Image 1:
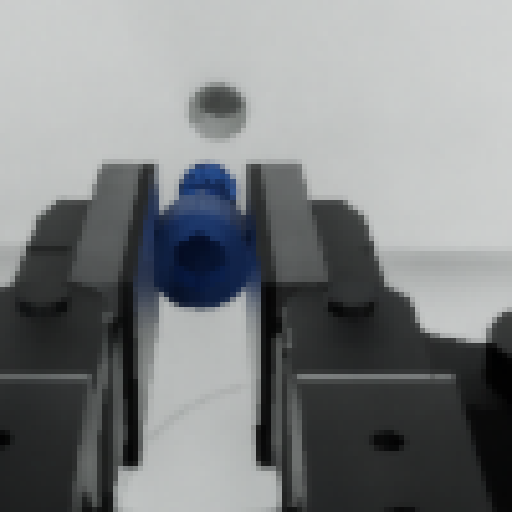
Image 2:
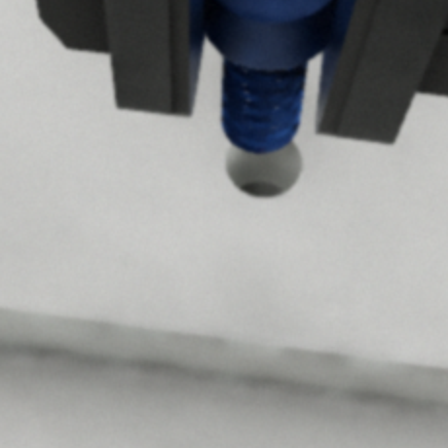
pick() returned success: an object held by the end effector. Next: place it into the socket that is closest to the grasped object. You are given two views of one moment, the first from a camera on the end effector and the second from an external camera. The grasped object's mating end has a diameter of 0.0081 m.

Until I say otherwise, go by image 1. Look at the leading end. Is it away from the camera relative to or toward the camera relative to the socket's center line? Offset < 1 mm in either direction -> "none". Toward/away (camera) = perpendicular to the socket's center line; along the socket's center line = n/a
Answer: Away
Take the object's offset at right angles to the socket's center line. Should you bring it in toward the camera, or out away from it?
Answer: In toward the camera
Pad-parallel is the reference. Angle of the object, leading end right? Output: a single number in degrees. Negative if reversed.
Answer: 2
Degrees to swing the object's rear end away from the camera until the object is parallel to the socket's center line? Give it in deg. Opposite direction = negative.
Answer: 1
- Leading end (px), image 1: [208, 189]
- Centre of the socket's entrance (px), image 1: [217, 112]
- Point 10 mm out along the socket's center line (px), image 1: [214, 130]
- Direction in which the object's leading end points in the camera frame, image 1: [0.04, -0.28, 0.96]
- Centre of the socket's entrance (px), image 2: [263, 162]
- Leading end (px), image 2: [260, 122]
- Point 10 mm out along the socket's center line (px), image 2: [266, 122]
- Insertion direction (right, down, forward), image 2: [0.10, 0.49, 0.87]
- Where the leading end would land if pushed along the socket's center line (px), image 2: [255, 204]
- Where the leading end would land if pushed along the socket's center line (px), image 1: [214, 148]
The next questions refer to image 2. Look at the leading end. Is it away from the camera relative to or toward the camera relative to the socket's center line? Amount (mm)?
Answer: 5.7 mm toward
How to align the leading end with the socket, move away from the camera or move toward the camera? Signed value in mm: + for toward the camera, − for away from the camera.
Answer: -5.7
